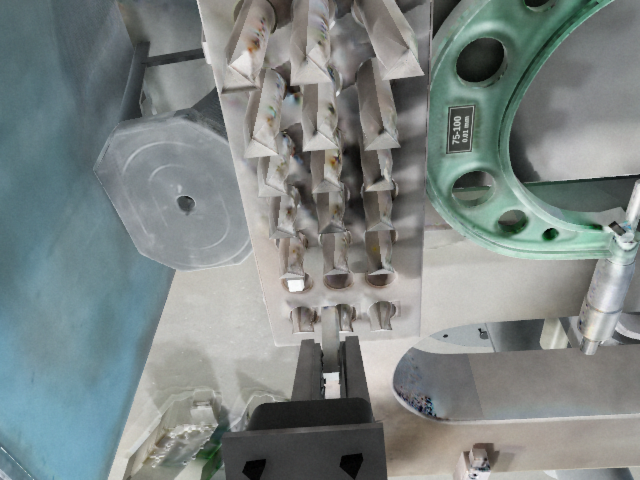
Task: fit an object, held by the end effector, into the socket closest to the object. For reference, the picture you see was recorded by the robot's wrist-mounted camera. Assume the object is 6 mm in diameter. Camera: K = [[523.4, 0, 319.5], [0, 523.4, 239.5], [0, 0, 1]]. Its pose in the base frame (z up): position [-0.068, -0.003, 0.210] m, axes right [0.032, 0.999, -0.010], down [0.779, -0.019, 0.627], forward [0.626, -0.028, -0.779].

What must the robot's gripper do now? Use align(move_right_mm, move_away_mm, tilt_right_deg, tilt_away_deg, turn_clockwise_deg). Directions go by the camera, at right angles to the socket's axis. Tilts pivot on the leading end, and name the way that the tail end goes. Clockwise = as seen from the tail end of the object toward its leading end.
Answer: align(3.8, 2.0, -2, -10, 0)

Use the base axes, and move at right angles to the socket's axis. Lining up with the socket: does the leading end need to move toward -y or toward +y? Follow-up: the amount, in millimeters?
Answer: +y, 4 mm

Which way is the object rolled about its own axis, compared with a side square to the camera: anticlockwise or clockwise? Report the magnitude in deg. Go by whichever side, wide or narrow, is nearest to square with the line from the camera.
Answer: anticlockwise, 4 degrees

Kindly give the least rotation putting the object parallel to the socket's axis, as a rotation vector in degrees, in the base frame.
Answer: [2, -10, 0]

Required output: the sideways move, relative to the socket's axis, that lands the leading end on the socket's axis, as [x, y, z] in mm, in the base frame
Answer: [2.0, 3.8, 0.0]

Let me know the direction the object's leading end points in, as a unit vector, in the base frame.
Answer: [-0.17, -0.03, -0.98]

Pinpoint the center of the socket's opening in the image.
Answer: [339, 279]

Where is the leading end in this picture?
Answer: [329, 310]

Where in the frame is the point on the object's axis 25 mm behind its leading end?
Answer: [332, 372]

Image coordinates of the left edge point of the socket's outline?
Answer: [324, 279]

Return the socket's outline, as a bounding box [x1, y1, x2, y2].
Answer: [324, 268, 353, 290]

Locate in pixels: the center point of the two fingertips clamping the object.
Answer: [331, 357]

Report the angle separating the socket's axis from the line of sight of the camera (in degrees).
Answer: 43 degrees

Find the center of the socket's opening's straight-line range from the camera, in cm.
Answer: 21.1 cm

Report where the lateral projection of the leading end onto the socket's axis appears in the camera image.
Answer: [340, 314]

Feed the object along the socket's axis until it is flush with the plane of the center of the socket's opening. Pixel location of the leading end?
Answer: [329, 276]

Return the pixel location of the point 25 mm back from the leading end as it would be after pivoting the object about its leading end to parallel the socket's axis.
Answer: [330, 365]
